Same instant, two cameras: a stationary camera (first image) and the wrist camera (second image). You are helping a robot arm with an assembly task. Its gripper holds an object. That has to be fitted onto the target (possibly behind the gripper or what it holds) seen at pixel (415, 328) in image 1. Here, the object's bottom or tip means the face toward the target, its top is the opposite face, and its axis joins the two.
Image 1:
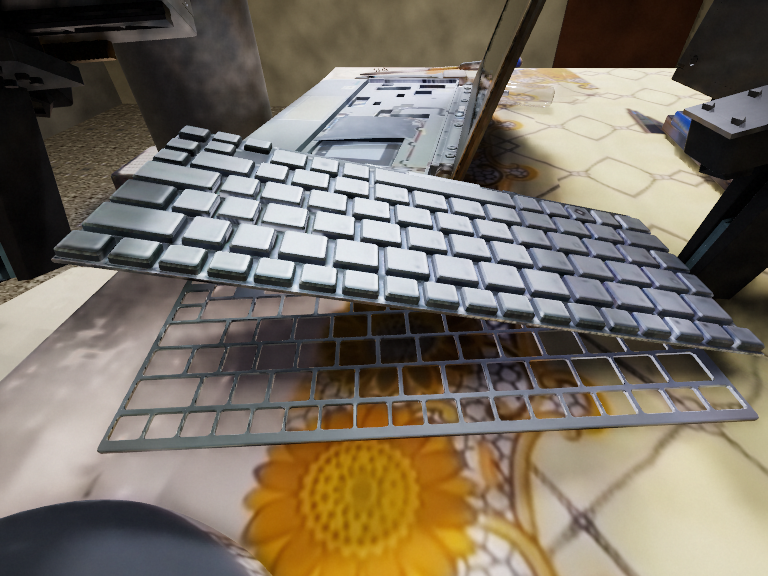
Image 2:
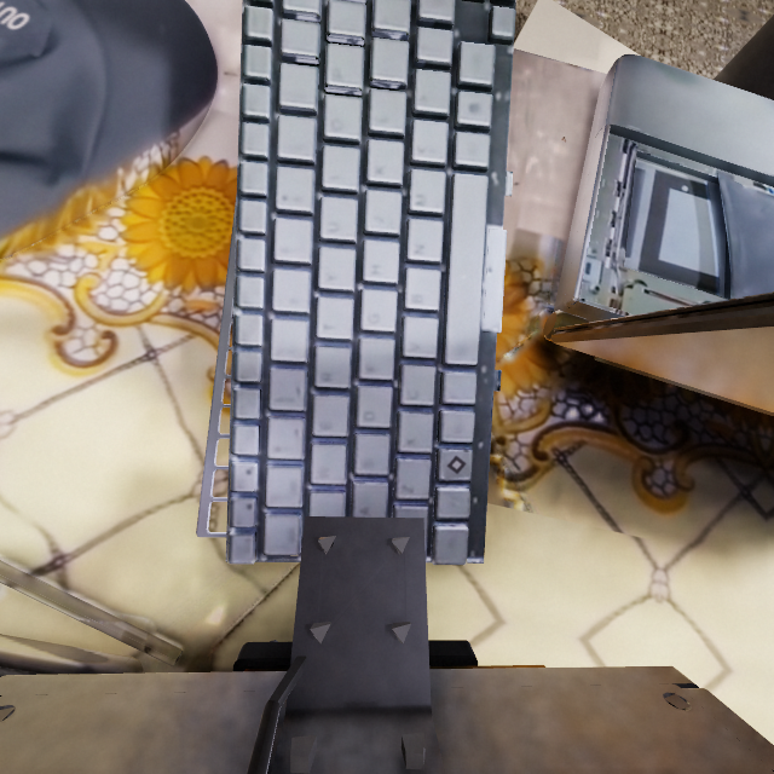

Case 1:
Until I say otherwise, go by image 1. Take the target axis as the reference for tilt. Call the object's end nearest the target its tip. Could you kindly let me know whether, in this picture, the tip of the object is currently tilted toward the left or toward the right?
The tip is tilted toward the left.

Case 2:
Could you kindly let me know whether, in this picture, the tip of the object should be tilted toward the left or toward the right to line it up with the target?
The tip should be tilted toward the right.

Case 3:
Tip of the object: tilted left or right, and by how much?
Left by 14°

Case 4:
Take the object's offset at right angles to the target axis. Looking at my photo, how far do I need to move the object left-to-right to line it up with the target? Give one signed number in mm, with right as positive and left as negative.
-9 mm

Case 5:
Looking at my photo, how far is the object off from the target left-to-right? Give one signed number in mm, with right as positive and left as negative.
+9 mm

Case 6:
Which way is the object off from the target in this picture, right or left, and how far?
Right, 9 mm

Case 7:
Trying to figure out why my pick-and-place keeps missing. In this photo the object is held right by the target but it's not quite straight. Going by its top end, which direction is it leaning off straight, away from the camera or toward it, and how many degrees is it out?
Away from the camera, 2°

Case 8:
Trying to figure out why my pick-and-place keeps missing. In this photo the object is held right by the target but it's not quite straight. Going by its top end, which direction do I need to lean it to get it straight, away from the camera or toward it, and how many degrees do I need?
Toward the camera, 2°

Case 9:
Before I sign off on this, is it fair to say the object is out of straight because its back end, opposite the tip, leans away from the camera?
Yes

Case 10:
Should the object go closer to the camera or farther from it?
Closer
